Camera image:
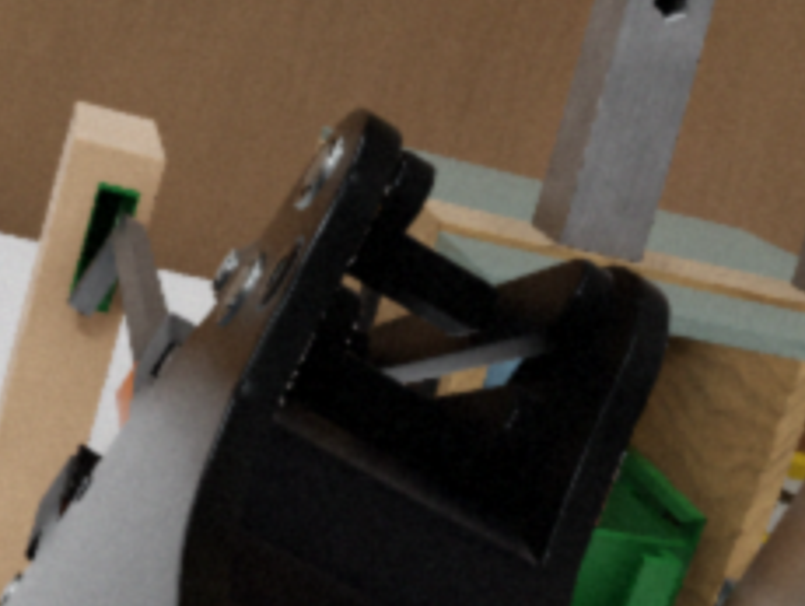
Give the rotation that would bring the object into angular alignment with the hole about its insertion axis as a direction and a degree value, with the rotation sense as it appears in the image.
anticlockwise 18 deg
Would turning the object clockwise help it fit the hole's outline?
No.
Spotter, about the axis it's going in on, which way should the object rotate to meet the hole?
Counterclockwise
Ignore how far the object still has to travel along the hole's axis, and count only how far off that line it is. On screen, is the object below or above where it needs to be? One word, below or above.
below
